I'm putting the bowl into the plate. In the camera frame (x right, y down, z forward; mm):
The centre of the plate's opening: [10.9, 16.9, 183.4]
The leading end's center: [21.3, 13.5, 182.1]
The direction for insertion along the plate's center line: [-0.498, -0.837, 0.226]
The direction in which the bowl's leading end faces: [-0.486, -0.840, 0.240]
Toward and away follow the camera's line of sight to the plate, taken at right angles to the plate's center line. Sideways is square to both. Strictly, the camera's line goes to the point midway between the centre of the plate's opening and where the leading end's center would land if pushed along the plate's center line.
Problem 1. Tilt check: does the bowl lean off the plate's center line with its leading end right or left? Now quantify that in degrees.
Right, 1 degree

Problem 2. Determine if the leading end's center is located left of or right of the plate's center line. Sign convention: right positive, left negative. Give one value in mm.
10.7

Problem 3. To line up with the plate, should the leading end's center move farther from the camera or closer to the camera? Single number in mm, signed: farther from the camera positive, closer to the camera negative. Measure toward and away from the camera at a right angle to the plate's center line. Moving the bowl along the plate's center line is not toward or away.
0.4

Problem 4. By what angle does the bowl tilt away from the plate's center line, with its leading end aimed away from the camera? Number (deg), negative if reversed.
1
